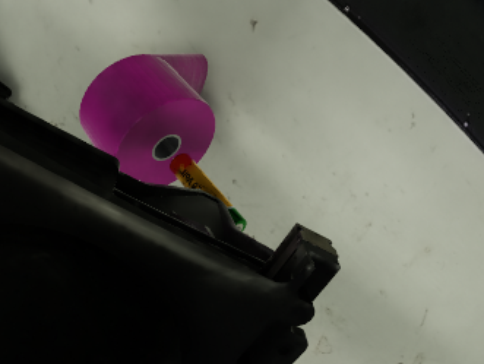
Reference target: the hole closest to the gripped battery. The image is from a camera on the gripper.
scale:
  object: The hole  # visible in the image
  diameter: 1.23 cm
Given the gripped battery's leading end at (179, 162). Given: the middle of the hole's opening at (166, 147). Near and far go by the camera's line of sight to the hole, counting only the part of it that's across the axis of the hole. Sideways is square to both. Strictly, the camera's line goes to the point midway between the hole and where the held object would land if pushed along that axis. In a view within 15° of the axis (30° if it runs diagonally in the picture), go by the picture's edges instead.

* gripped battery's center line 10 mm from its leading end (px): (191, 176)
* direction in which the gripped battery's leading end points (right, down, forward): [-0.50, -0.58, 0.64]
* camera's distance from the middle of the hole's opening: 22.9 cm
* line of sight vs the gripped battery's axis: 52 degrees

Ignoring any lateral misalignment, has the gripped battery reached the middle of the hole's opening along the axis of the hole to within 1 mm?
no
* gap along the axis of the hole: 10 mm
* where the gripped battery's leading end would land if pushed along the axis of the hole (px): (167, 147)
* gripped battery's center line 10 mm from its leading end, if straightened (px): (191, 177)
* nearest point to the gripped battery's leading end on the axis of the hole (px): (178, 162)

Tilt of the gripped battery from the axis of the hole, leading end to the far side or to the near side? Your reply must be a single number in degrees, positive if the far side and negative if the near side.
3
